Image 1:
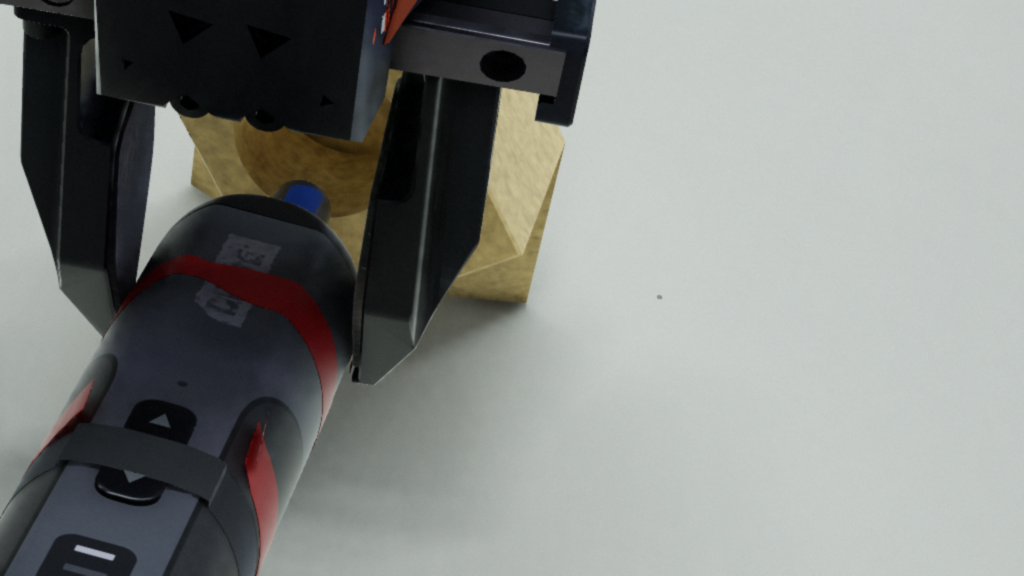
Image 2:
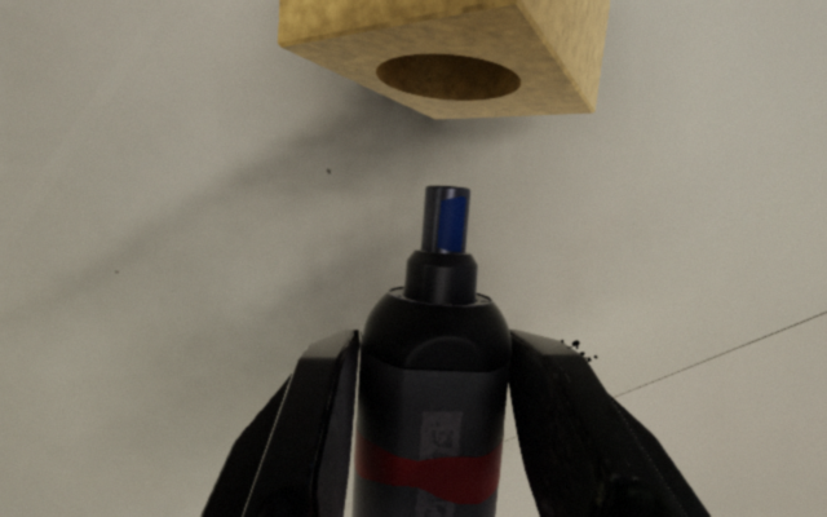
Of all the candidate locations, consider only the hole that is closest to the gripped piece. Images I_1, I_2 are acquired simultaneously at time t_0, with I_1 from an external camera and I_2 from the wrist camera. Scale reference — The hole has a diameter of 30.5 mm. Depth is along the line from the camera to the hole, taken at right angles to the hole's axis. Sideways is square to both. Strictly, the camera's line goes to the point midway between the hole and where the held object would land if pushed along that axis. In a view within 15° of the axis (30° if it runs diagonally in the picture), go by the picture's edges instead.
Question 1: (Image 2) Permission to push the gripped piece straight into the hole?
Not yet. Move the gripped piece 2 mm to the left and 2 mm toward the viewer. Then guide it straight in.

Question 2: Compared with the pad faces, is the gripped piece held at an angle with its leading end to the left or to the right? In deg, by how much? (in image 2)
right, 3°
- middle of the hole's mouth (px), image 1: x=318, y=138
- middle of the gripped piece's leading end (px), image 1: x=301, y=207
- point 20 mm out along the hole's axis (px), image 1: x=291, y=187
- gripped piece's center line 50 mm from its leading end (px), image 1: x=230, y=347
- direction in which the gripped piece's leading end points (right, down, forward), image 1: [0.15, -0.45, 0.88]
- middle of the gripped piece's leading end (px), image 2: x=448, y=187
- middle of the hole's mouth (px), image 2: x=447, y=80
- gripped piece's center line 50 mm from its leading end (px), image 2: x=430, y=399
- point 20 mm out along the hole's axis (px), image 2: x=438, y=176
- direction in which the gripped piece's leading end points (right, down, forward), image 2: [0.07, -0.99, -0.12]
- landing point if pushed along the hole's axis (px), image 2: x=458, y=85
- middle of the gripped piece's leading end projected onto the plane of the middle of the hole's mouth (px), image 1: x=331, y=153
